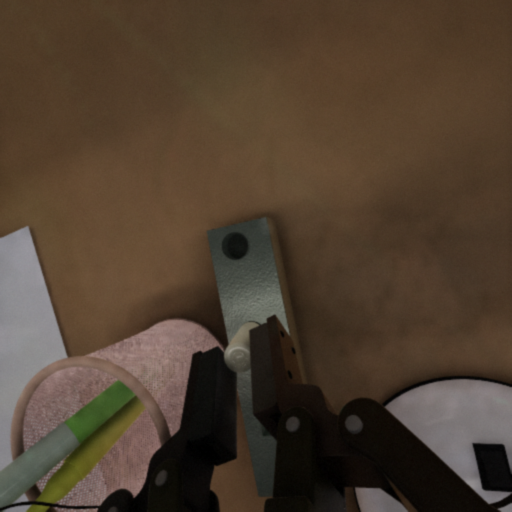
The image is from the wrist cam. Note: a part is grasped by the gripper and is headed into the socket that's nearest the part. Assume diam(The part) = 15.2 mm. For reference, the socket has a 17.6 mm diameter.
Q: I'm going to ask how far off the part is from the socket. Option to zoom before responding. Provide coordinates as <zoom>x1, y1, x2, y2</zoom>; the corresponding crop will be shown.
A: <zoom>200, 270, 300, 370</zoom>
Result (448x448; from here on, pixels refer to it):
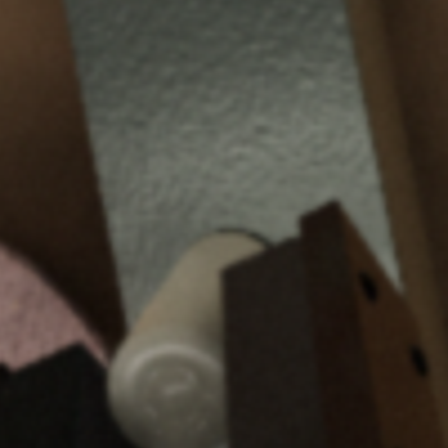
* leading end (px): [230, 287]
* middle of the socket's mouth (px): [235, 291]
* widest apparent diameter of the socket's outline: 128 px
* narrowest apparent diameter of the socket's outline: 119 px
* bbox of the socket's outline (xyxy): [174, 228, 296, 353]
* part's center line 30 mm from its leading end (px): [188, 366]
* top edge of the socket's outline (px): [235, 228]
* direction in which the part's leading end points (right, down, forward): [0.14, -0.04, 0.99]
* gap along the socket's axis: 8.8 mm
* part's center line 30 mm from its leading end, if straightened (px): [166, 358]
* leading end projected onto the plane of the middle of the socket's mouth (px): [245, 270]

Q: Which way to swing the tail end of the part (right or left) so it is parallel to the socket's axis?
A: left

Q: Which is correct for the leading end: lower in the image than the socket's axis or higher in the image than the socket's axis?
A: higher

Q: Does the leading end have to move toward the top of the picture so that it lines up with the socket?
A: no

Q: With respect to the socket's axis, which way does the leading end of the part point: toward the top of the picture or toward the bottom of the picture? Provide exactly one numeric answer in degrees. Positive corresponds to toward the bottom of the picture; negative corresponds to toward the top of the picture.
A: -1
